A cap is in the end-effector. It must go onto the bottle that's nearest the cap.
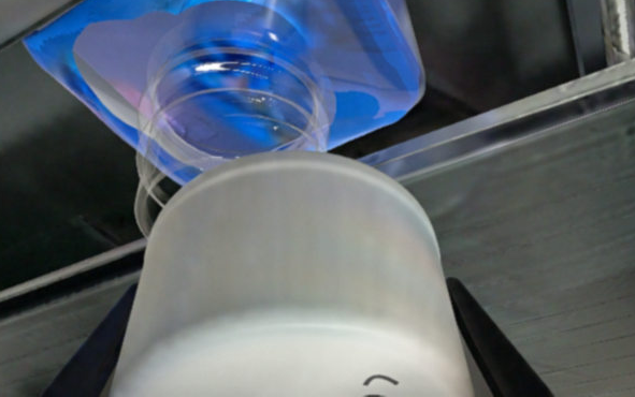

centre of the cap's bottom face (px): (294, 268)
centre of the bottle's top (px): (231, 222)
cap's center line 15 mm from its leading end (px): (294, 357)
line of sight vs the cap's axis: 45°
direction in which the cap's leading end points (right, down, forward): [-0.04, -0.59, 0.81]

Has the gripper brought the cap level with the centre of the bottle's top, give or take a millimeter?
no
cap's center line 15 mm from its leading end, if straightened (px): (294, 370)
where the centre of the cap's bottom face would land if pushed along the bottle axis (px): (293, 182)
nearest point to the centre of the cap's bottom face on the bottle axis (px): (223, 306)

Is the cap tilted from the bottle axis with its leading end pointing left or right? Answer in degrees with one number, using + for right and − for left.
1

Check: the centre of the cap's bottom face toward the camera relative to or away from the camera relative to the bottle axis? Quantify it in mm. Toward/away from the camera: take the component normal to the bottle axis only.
toward, 11.2 mm

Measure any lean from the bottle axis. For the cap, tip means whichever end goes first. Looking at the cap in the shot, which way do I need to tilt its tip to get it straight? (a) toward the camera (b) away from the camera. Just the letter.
a

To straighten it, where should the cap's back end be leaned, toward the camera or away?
It should be leaned away from the camera.

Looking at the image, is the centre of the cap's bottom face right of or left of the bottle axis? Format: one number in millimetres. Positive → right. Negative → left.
10.1

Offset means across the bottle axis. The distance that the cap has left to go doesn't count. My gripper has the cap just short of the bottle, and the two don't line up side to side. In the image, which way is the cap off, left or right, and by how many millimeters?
Right, 10.1 mm
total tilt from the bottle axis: 12°
